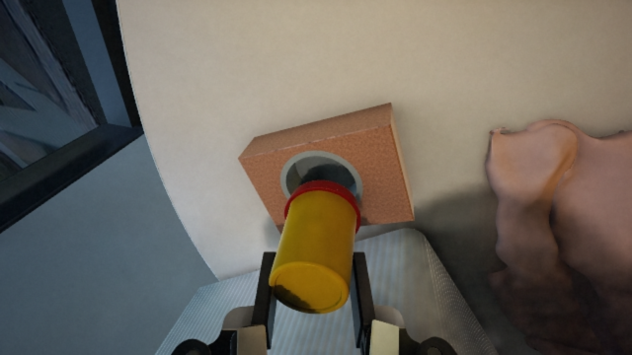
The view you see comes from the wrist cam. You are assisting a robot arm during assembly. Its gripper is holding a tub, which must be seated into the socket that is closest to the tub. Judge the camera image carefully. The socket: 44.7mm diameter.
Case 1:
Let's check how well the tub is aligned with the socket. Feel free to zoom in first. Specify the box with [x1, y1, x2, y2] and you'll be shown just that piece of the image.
[200, 130, 410, 340]
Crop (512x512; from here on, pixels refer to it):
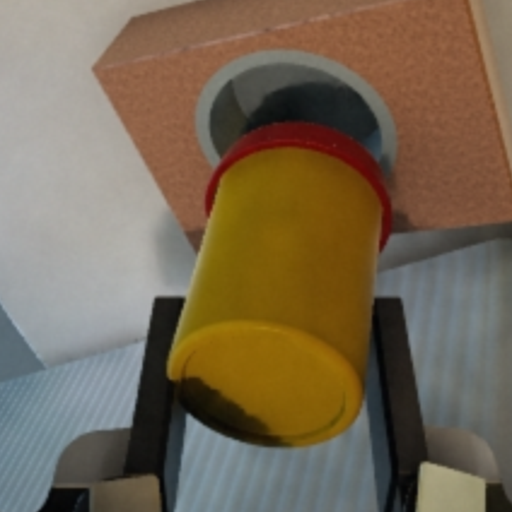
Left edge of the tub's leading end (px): (218, 168)
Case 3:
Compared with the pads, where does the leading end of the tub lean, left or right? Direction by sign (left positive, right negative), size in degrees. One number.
-9
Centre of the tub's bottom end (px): (301, 191)
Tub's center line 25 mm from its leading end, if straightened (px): (280, 266)
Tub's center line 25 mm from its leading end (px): (287, 264)
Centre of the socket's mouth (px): (293, 138)
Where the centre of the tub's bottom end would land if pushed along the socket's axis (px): (311, 157)
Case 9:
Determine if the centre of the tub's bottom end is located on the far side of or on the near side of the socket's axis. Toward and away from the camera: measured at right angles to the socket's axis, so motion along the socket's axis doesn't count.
Far side
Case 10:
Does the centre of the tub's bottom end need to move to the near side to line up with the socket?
Yes
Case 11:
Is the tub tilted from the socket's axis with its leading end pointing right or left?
Left
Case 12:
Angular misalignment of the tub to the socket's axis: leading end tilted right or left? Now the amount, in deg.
Left, 3 degrees
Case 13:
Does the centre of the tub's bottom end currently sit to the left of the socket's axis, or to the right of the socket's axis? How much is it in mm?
Right, 5.8 mm
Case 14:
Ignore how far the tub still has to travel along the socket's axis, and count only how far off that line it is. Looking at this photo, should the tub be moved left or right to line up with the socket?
It should be moved left.
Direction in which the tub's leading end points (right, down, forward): [0.15, -0.55, 0.82]
